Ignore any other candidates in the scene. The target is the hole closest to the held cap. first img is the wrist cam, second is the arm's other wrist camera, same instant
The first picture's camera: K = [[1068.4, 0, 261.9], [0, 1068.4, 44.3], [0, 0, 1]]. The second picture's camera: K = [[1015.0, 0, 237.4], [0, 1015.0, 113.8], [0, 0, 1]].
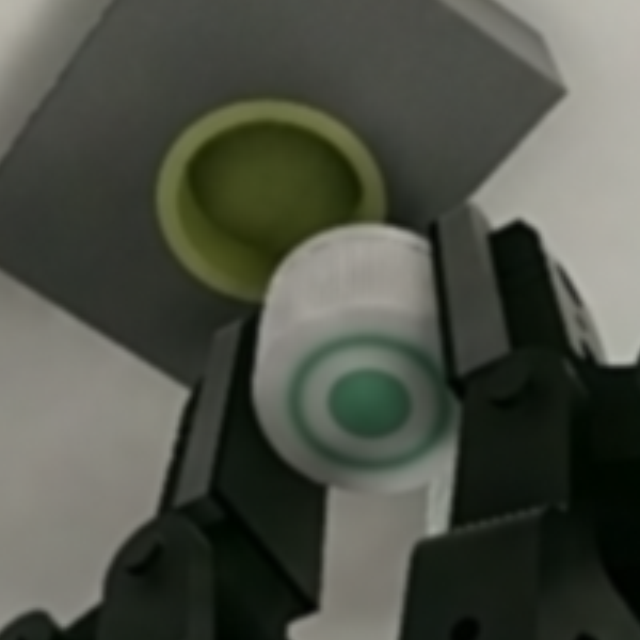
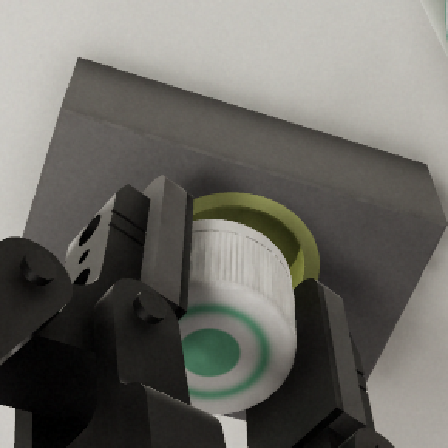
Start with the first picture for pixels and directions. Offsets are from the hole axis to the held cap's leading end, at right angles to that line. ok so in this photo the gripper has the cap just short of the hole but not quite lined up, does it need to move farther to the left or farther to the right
farther to the left
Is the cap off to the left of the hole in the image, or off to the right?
It's off to the right.
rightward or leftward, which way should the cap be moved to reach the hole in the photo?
leftward
